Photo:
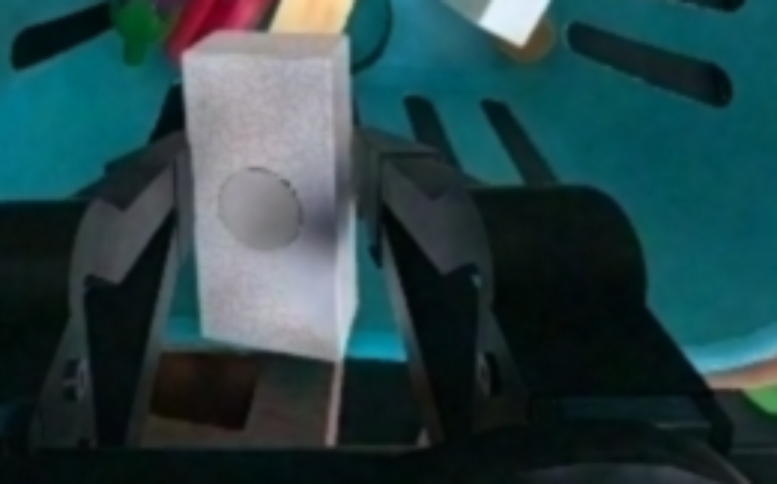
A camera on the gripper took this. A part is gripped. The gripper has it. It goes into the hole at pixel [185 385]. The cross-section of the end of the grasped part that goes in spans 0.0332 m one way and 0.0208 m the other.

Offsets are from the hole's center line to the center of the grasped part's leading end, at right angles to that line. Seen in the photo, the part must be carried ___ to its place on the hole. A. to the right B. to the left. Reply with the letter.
B
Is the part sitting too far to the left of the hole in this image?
No
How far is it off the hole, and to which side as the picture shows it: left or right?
22.7 mm to the right
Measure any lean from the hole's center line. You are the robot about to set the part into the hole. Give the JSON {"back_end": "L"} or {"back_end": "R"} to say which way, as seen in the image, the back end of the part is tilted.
{"back_end": "L"}
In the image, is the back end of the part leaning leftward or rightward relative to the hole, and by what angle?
Leftward, 4°
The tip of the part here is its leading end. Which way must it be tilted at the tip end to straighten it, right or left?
left
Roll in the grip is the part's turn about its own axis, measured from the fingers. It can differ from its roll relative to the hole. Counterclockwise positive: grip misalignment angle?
-17°
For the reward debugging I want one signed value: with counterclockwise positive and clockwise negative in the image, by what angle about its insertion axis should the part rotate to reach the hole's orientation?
7°
